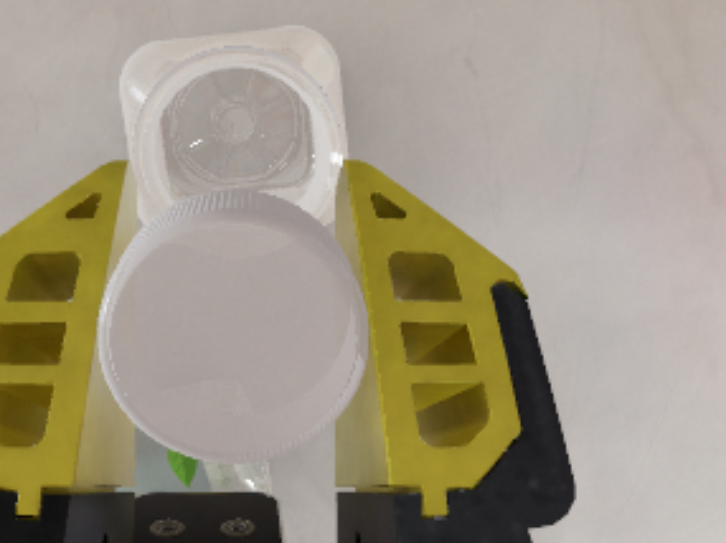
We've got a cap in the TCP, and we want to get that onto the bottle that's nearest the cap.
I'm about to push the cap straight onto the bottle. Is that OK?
Not yet. Tilt the cap's rear end 2° up in the image, pivoting on its leading end. Move the cap 0.8 mm right and 24.0 mm up in the image. Then guide it straight on.
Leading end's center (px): [234, 312]
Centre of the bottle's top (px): [237, 157]
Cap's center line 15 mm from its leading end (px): [233, 346]
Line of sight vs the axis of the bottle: 5°
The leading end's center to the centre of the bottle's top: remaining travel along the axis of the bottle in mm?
Unclear when looking along the axis: roughly 2 to 16 mm. A side view would help.
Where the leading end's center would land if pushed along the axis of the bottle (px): [234, 292]
